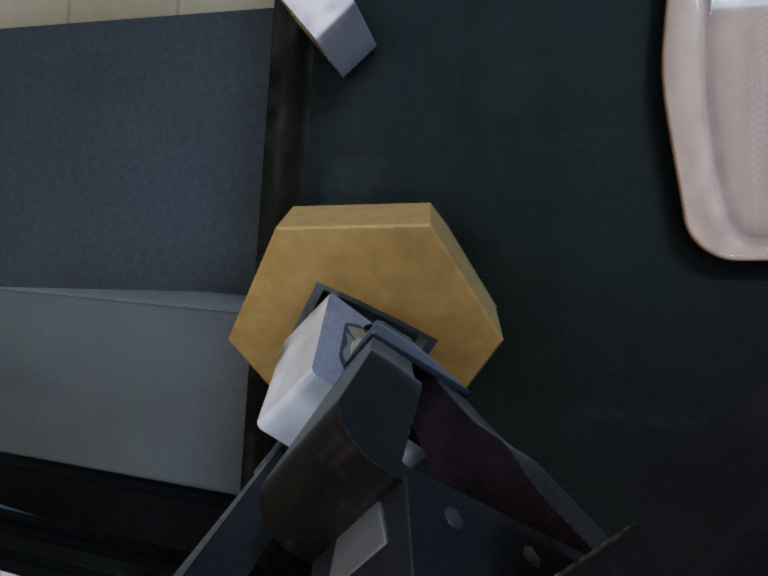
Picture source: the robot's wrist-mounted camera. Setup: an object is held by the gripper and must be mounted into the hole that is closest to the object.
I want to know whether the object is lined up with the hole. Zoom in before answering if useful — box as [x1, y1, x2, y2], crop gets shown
[190, 210, 480, 500]
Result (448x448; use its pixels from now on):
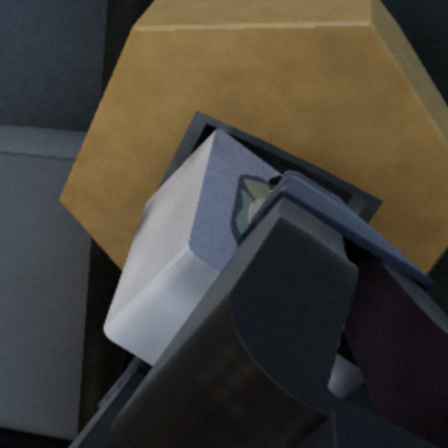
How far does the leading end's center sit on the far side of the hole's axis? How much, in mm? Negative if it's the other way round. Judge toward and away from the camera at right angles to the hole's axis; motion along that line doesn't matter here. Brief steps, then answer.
Leading end at (257, 216), hole at (265, 201)
Gap along the axis ≈ 16.9 mm
Pushed straight in, it lands at (267, 172)
Its miss has a component of 29.3 px toward the camera
Scale that way ≈ 3.91 px/mm
Offset = 29.3 / 3.91 = 7.5 mm
=> -7.5
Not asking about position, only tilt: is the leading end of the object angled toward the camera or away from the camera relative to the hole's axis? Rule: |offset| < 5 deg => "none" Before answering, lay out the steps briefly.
Leading end at (257, 216)
10 mm back along its center line: (253, 248)
If it were straight, that would be at (249, 247)
The difference has a component of 0.1 px away from the camera
At about 4.44 px/mm, that's 0.1 / 4.44 = 0.0 mm
Its tail end leans asin(0.0 / 10) = 0° that way
=> none
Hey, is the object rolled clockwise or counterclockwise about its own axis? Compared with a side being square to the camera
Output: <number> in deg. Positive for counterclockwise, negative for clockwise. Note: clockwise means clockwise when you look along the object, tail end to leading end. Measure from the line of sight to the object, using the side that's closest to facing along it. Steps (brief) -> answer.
Across its leading end, its midline runs from (181, 162) to (326, 267)
Square to the camera, that would run from (162, 206) to (350, 226)
So it's rolled about 35° clockwise
=> -35
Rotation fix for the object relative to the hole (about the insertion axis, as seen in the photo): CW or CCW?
CCW
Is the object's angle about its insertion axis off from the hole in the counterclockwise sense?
No.
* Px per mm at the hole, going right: 4.6
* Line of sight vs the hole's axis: 34 deg
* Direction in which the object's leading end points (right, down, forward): [0.02, -0.47, 0.88]
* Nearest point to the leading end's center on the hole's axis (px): (254, 248)
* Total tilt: 4 deg
